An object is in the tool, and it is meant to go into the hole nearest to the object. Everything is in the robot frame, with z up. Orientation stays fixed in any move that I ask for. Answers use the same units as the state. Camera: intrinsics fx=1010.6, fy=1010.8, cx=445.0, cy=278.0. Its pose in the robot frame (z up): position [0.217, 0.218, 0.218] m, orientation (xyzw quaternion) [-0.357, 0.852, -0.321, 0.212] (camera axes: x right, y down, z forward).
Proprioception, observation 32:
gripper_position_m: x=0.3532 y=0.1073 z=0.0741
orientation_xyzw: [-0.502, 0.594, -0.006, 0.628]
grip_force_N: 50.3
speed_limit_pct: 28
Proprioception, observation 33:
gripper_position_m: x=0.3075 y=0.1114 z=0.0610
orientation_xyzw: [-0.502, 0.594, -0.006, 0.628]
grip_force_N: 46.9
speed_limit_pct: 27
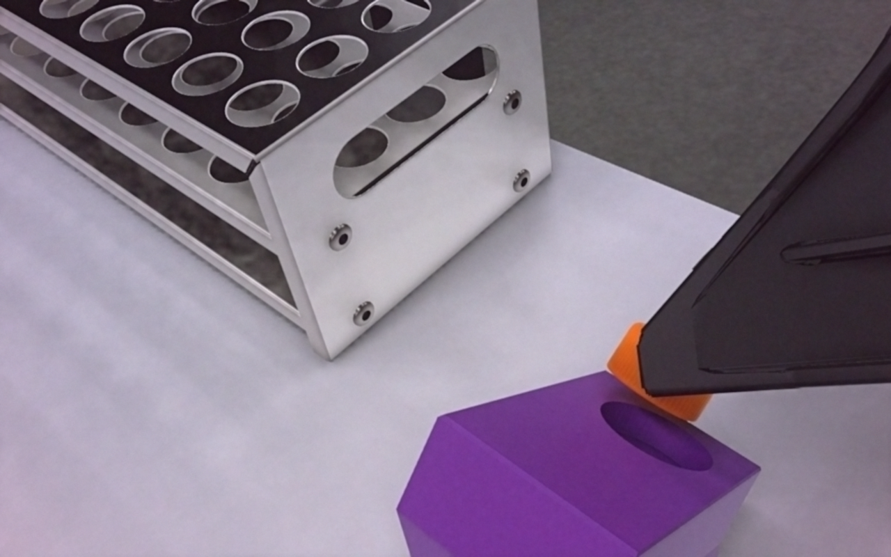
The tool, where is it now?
x=0.3075 y=0.1114 z=0.0610
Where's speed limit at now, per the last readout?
27%
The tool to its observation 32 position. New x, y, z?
x=0.3532 y=0.1073 z=0.0741
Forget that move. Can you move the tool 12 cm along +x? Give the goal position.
x=0.4275 y=0.1114 z=0.0610
